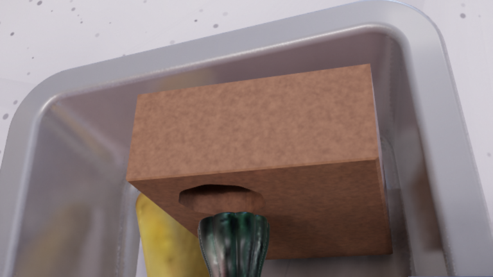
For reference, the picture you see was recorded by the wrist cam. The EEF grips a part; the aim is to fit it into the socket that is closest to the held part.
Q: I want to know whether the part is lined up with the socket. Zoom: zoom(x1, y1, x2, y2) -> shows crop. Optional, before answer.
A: zoom(160, 87, 350, 277)
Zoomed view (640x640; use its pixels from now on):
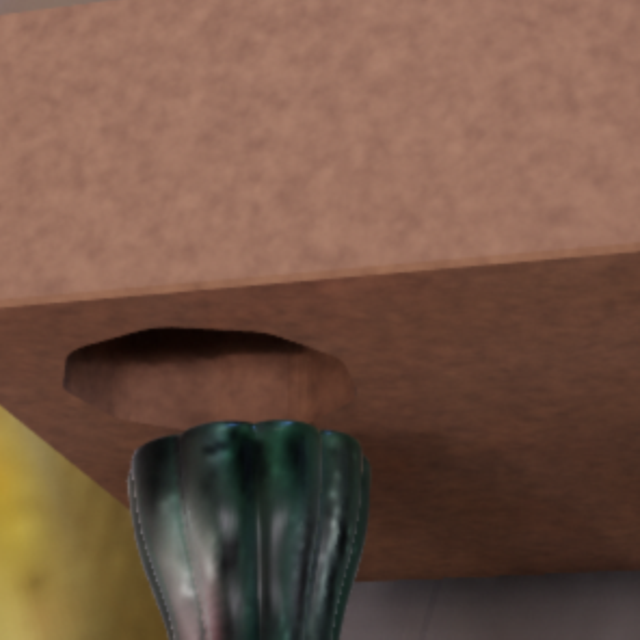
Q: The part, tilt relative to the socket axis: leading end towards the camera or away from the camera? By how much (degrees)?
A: 0 degrees
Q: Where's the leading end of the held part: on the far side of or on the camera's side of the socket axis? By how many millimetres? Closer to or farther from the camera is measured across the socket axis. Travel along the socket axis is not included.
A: 2.6 mm to the camera's side
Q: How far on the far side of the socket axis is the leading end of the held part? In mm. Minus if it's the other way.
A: -2.6
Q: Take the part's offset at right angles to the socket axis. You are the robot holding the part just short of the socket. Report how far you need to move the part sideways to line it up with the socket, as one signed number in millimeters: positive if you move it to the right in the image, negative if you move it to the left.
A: -4.4 mm
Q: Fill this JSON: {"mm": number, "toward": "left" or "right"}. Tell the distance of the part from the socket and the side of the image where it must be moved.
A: {"mm": 4.4, "toward": "left"}
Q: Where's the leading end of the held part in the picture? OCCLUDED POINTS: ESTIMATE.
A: (251, 451)
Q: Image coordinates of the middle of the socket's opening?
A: (208, 383)
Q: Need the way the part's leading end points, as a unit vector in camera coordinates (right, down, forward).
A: [0.02, -0.89, 0.46]
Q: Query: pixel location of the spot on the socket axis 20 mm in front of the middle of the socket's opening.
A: (197, 586)
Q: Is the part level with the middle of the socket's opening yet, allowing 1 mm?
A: No
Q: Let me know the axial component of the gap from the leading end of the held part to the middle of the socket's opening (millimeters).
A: 7.5
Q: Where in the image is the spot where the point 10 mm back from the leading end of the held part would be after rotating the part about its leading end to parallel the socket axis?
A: (247, 554)
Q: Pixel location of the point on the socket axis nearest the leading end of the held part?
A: (204, 457)
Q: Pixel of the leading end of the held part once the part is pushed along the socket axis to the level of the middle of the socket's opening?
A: (254, 376)
